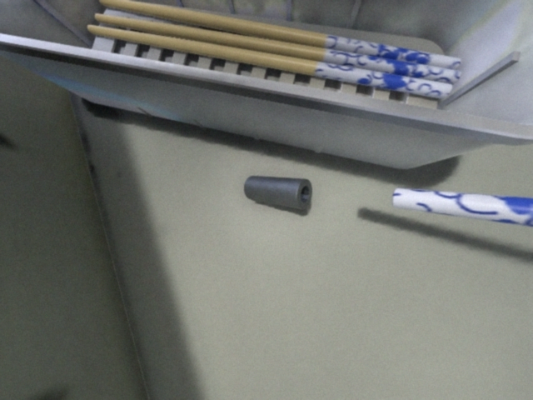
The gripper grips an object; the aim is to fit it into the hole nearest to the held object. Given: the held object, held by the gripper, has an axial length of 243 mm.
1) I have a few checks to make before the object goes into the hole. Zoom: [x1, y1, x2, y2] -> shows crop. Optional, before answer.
[250, 50, 490, 290]
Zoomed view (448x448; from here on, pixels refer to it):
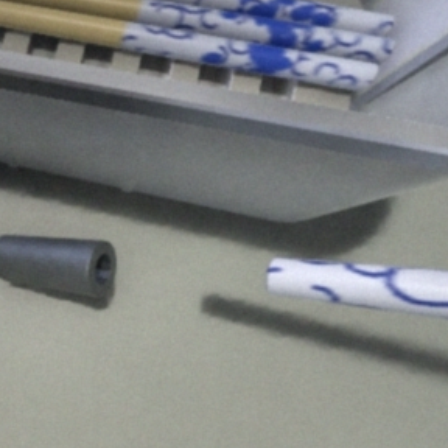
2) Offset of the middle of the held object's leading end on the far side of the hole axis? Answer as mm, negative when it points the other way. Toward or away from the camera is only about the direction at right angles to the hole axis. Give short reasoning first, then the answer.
Leading end at (267, 275), hole at (103, 269)
Gap along the axis ≈ 32.3 mm
Pushed straight in, it lands at (114, 259)
Its miss has a component of 9.3 px away from the camera
Scale that way ≈ 1.9 px/mm
Offset = 9.3 / 1.9 = 4.9 mm
Answer: 4.9
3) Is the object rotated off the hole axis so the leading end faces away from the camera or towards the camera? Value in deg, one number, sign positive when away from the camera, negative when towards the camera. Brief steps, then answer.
If it were straight, the object would be seen about 85° from end-on
It's seen about 85° from end-on
Its back end leans 85 - 85 = 0°
Answer: 0
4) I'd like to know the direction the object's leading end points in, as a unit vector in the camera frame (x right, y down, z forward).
[-0.75, -0.14, 0.65]
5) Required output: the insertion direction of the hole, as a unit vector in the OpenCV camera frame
[-0.75, -0.13, 0.65]
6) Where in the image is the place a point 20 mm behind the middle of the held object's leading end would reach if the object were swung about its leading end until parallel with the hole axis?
(427, 291)
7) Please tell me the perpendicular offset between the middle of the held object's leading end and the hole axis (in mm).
5.6 mm
